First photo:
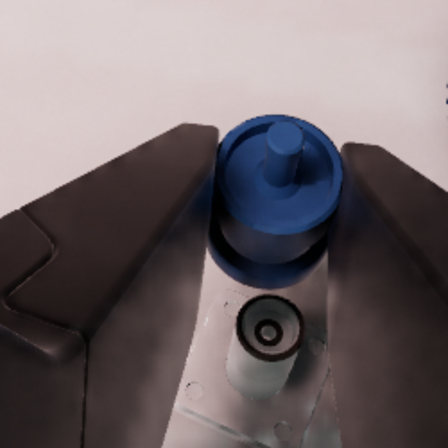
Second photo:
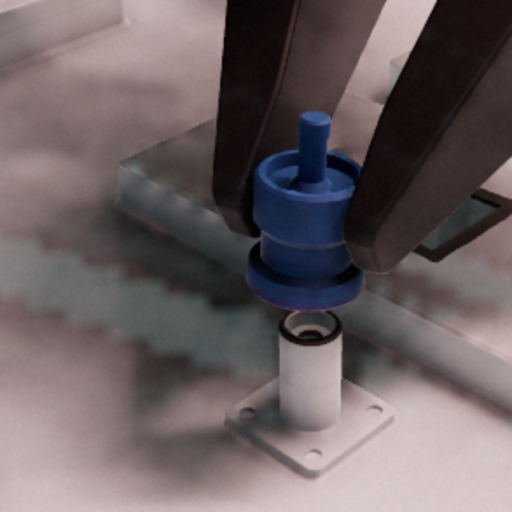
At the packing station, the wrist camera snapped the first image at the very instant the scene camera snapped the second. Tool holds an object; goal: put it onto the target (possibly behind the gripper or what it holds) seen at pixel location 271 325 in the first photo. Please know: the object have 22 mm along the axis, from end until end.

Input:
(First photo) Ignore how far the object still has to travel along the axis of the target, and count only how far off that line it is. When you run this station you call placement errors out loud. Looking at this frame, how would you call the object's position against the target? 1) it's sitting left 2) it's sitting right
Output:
1

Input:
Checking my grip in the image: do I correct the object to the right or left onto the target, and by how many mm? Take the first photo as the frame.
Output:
Right, 3.6 mm

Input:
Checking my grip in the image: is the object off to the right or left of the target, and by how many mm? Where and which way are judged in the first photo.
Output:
Left, 3.6 mm

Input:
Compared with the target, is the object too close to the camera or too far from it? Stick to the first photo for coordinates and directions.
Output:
Too far

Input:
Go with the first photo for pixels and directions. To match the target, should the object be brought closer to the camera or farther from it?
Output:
Closer

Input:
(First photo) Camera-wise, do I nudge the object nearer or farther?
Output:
nearer

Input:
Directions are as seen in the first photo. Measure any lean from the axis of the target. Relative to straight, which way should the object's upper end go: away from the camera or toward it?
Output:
Its upper end should go away from the camera.

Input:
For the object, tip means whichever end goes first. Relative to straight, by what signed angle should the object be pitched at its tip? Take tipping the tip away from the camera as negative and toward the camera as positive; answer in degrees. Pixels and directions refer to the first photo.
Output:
+4°
